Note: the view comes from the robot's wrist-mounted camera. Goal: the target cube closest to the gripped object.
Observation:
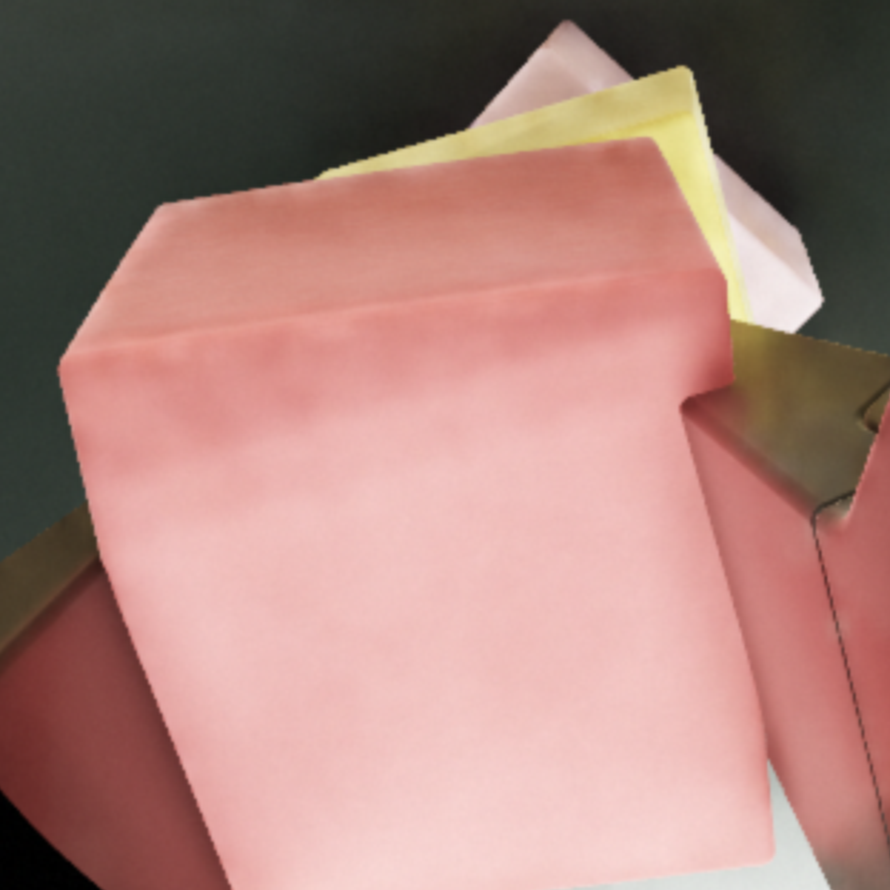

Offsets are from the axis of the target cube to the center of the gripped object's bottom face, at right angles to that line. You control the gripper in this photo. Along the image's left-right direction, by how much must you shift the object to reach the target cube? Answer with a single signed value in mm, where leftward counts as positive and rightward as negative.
-5.6 mm
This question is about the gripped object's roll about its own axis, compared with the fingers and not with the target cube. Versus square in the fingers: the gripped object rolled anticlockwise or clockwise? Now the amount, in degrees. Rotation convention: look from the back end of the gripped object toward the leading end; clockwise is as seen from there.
Clockwise, 9°
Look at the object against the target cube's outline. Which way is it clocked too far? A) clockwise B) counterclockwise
A
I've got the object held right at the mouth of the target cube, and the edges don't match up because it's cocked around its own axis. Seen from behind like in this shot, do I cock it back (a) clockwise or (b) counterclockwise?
b
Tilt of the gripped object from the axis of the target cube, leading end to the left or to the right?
Left
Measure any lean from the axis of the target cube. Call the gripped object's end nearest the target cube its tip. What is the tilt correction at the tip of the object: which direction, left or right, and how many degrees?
Right, 8°
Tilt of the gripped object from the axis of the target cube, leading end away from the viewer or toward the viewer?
Toward
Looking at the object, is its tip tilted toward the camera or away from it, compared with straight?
toward
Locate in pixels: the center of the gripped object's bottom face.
(436, 409)
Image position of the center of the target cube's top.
(521, 400)
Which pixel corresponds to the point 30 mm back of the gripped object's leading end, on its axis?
(433, 590)
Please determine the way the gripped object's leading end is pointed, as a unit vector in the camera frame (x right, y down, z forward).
[0.02, -0.38, 0.93]
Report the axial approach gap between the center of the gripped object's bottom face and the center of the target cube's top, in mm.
3.9 mm
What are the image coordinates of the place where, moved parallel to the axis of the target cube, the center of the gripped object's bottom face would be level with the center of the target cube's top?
(443, 395)
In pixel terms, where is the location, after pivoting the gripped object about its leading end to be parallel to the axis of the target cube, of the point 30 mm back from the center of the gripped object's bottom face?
(370, 551)
